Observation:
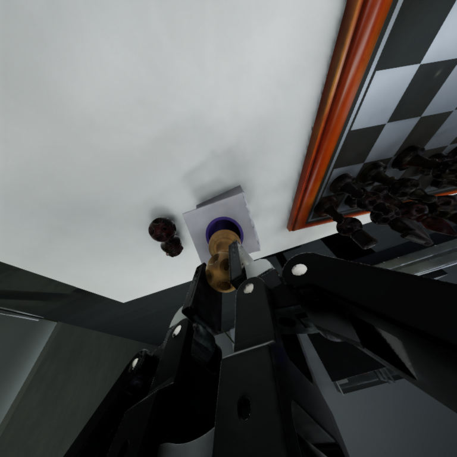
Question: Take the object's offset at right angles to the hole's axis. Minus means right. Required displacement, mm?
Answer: 2.1 mm
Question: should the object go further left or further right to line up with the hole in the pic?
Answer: further left
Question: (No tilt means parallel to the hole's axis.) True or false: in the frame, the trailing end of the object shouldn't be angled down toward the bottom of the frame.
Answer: True
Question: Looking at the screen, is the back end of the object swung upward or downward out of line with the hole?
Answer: downward
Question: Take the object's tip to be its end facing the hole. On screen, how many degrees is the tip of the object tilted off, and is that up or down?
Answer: 4°, up
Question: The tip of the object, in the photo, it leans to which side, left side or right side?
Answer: left
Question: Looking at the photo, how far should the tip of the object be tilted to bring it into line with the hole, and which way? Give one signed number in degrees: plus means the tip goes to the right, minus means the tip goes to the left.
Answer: 9°
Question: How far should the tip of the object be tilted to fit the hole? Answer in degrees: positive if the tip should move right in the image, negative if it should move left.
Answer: +9°
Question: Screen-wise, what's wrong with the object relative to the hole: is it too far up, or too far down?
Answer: It's too far down on the screen.
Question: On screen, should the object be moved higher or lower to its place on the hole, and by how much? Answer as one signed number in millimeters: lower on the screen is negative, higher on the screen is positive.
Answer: +6.5 mm
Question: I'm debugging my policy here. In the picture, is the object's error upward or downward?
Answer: Downward
